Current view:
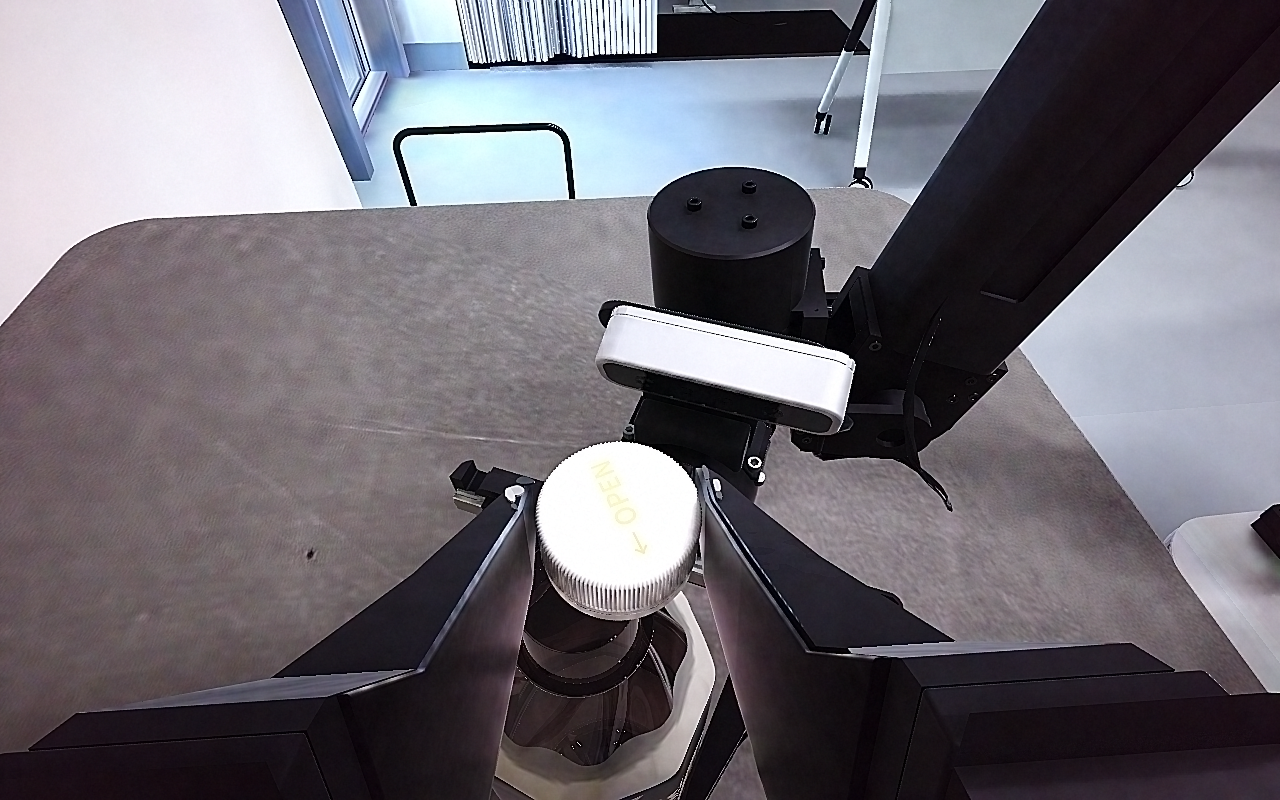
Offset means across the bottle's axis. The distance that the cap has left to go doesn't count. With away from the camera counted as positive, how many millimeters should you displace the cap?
-5.7 mm
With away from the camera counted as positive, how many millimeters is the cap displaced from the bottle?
5.7 mm
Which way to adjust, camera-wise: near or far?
Near.
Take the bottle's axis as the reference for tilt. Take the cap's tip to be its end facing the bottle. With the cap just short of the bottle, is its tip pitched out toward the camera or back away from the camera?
Back away from the camera
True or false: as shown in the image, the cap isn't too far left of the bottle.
True
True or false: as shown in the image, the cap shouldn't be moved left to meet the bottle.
False
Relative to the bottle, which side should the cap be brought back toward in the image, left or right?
Left
